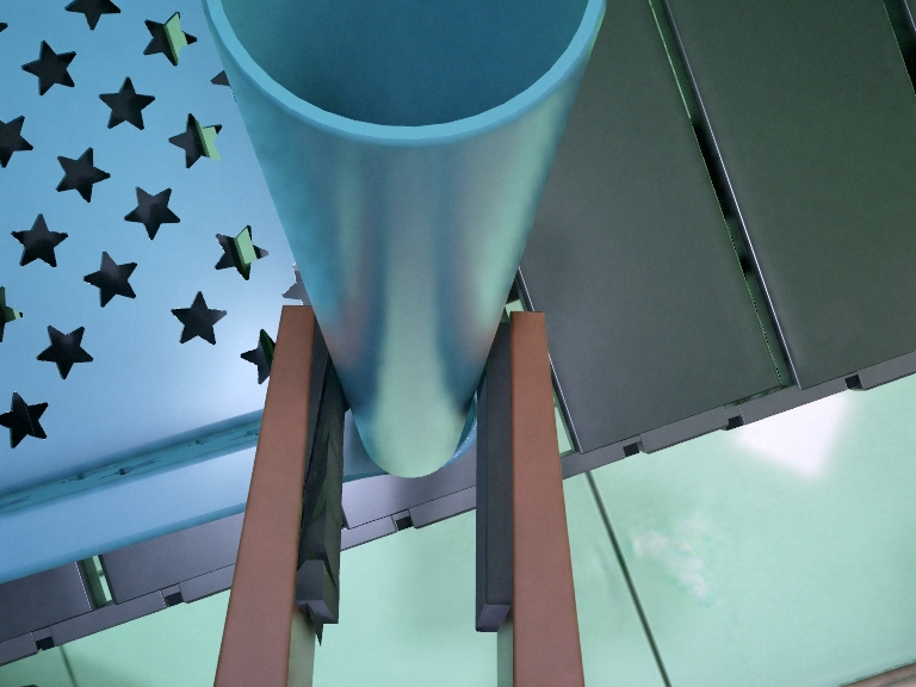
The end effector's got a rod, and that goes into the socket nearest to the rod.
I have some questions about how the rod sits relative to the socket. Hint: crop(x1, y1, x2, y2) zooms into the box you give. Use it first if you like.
crop(190, 230, 510, 550)
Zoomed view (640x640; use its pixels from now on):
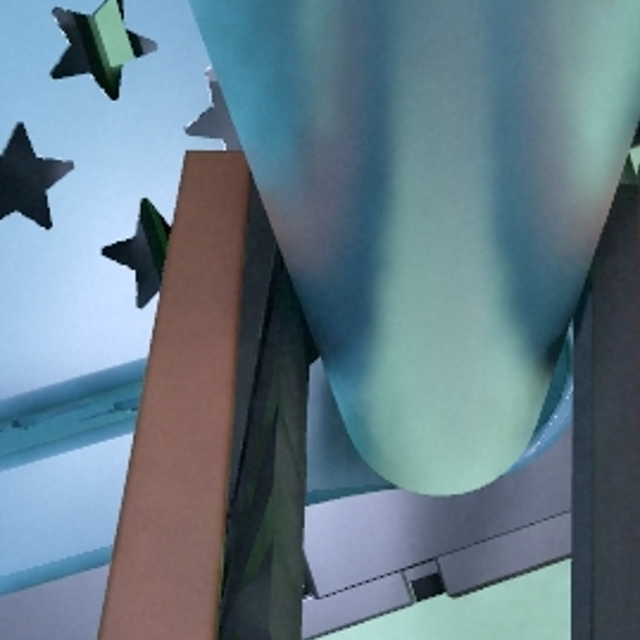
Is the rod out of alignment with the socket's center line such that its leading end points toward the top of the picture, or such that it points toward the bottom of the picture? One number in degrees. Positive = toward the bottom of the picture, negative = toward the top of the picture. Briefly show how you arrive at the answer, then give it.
Leading end at (441, 399)
50 mm back along its center line: (439, 253)
If it were straight, that would be at (440, 437)
The difference has a component of 183.3 px toward the top of the picture
At about 15.5 px/mm, that's 183.3 / 15.5 = 11.8 mm
Its rear end leans asin(11.8 / 50) = 14° that way, so its leading end points toward the bottom of the picture
Answer: 14
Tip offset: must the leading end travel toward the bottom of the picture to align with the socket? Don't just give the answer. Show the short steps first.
Leading end at (441, 399), socket at (463, 357)
Gap along the axis ≈ 6.2 mm
Pushed straight in, it lands at (441, 395)
Its miss has a component of 38.7 px toward the bottom of the picture
Scale that way ≈ 10.88 px/mm
Offset = 38.7 / 10.88 = 3.6 mm
Answer: No
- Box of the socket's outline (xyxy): [358, 252, 567, 462]
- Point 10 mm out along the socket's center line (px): (464, 360)
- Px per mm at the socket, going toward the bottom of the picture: 10.9
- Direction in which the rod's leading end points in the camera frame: [-0.04, 0.27, 0.96]
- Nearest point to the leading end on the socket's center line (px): (463, 359)
